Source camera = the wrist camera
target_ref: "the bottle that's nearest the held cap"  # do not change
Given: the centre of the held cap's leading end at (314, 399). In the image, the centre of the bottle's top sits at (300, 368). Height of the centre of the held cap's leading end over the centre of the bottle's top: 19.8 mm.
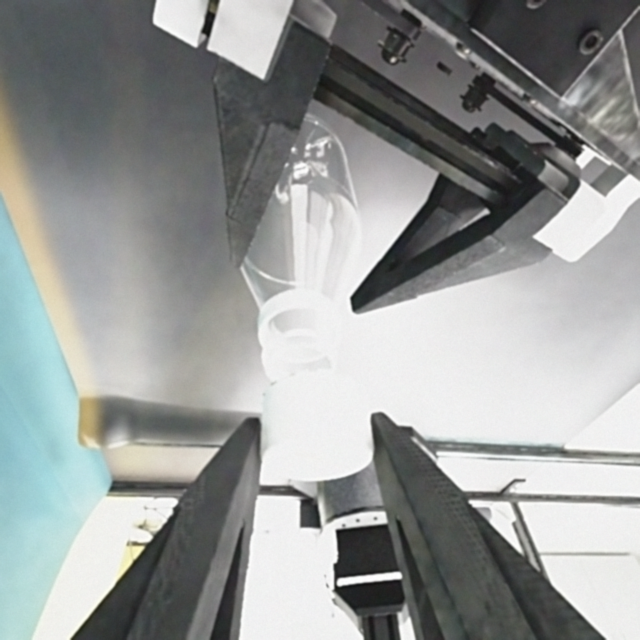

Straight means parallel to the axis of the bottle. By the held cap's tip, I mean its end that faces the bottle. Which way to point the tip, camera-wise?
Away from the camera.
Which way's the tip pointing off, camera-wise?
Toward the camera.
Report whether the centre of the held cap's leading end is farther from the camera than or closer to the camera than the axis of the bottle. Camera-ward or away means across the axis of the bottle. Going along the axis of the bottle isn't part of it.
Closer
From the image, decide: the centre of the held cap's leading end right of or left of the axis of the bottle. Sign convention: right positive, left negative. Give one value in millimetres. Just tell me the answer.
4.2
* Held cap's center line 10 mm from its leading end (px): (316, 430)
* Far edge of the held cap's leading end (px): (315, 423)
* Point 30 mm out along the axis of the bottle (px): (302, 448)
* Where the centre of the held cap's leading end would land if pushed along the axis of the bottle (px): (312, 349)
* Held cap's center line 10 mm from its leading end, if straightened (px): (316, 429)
